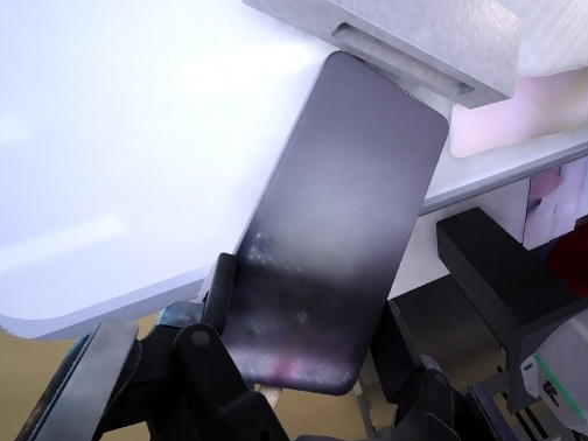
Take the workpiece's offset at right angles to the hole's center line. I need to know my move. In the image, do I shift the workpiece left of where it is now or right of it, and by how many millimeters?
Right of it, 5.2 mm
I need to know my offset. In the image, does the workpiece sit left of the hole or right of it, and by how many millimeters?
Left of it, 5.2 mm
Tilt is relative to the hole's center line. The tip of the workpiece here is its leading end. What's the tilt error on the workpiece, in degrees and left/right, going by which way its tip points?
11° right
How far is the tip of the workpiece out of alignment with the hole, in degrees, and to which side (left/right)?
11 degrees, right
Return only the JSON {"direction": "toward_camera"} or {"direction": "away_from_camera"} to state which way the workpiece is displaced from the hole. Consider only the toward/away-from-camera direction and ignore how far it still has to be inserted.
{"direction": "away_from_camera"}
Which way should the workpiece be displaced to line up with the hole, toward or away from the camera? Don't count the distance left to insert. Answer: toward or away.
toward
